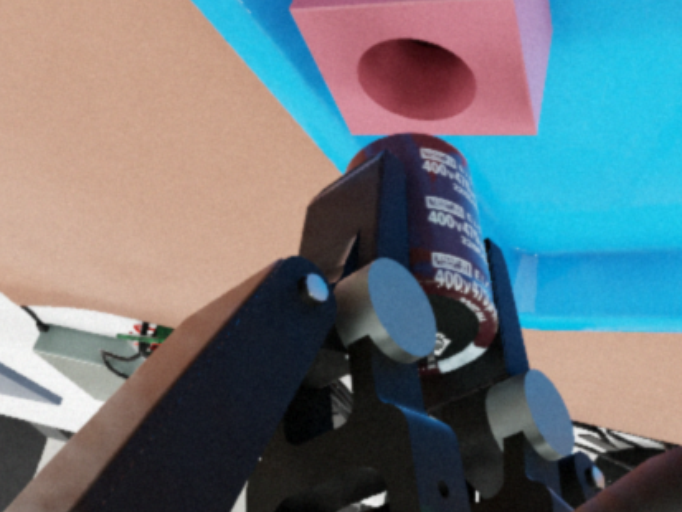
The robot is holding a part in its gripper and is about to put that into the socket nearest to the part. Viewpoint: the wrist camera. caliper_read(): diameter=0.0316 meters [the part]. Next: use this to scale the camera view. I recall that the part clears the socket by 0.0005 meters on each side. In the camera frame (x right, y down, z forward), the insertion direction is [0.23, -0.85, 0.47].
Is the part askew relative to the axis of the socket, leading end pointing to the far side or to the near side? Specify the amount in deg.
Far side, 18°
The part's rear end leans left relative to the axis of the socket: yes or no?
No
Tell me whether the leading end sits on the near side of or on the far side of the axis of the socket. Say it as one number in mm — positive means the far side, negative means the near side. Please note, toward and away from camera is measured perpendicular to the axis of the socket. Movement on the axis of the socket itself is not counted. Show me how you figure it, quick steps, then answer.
Leading end at (406, 181), socket at (415, 82)
Gap along the axis ≈ 31.6 mm
Pushed straight in, it lands at (430, 83)
Its miss has a component of 2.4 px to the near side
Scale that way ≈ 2.43 px/mm
Offset = 2.4 / 2.43 = 1.0 mm
Answer: -1.0
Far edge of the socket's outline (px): (407, 117)
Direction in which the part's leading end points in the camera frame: [-0.02, -0.70, 0.71]
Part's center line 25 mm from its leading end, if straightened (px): (384, 271)
